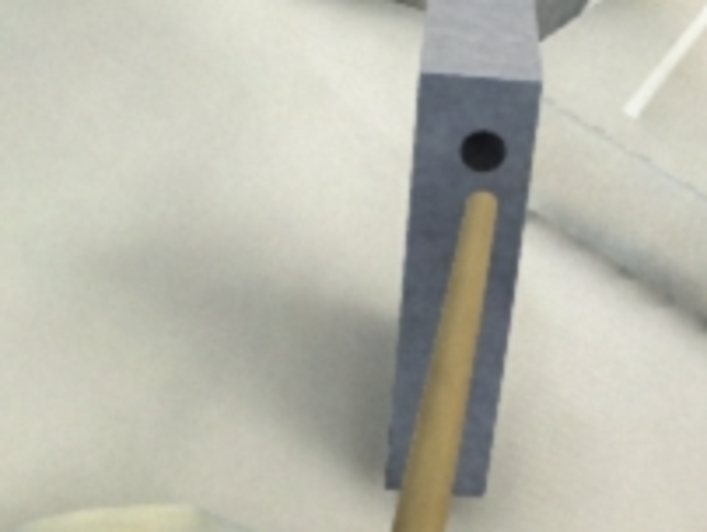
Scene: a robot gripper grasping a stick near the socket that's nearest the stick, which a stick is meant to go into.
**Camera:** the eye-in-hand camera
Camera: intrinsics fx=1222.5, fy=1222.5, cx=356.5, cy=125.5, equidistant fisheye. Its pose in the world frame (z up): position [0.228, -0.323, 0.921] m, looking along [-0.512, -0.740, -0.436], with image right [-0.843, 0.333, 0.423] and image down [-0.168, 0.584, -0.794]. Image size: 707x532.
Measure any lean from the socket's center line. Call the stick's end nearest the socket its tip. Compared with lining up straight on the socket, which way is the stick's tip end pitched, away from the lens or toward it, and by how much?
Toward the lens, 4.9°
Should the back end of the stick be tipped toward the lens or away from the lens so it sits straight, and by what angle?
Toward the lens, 4.9°
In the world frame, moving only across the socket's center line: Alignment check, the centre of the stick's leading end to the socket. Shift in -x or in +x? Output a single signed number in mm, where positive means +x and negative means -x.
0.6
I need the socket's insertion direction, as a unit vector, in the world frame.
[-0.46, -0.89, 0.00]
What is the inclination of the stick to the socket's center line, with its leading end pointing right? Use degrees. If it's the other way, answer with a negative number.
5.8
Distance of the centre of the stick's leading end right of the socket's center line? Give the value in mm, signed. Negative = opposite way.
-0.1
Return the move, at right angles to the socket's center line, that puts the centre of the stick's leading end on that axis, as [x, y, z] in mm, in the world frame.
[0.6, -0.3, 1.5]
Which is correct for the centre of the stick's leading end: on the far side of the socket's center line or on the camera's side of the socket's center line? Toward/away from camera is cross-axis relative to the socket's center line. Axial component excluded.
far side
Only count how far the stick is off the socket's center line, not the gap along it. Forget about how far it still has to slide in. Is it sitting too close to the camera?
No
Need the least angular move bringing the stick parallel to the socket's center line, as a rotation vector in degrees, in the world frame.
[6, -3, 3]
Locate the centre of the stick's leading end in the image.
(482, 202)
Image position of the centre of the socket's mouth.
(483, 151)
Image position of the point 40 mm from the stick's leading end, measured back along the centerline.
(437, 437)
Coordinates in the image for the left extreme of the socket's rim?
(459, 151)
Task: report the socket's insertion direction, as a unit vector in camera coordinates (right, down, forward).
[0.09, -0.44, 0.89]
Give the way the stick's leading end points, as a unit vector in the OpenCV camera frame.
[0.19, -0.51, 0.84]
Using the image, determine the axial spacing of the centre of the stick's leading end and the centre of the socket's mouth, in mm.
10.4 mm
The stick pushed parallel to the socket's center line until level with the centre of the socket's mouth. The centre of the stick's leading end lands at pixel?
(482, 162)
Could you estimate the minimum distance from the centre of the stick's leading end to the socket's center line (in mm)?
1.6 mm
